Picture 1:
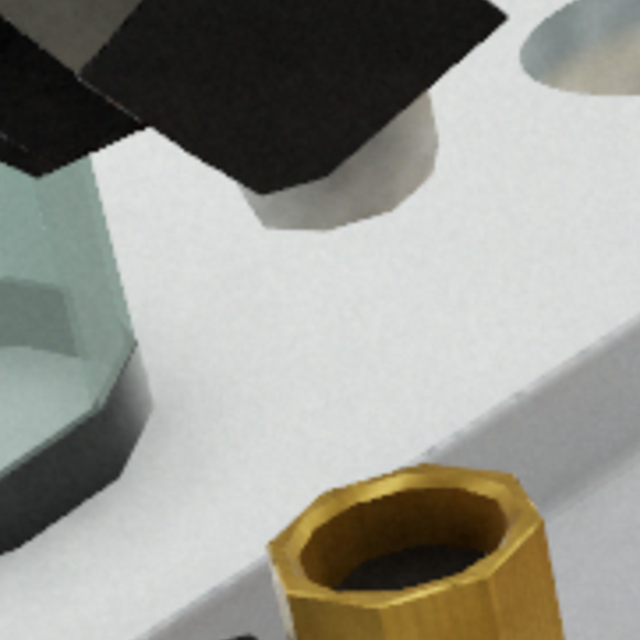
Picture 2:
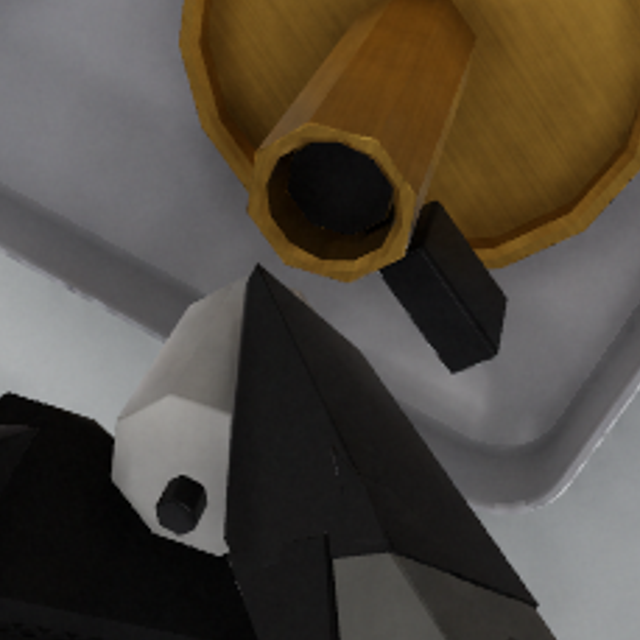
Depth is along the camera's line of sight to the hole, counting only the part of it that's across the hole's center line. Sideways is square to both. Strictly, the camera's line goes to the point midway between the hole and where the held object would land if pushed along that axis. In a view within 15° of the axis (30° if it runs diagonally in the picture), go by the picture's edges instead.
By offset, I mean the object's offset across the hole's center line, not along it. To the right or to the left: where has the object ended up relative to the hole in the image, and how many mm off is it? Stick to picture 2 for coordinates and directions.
To the right, 0.7 mm

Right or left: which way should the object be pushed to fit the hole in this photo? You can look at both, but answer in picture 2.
It should be pushed to the left.

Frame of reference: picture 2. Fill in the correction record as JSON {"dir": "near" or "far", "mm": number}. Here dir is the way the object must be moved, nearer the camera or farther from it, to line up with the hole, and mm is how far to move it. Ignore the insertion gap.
{"dir": "far", "mm": 2.1}

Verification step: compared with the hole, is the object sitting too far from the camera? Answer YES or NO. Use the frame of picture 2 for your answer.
NO

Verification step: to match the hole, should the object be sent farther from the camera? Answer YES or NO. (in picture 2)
YES
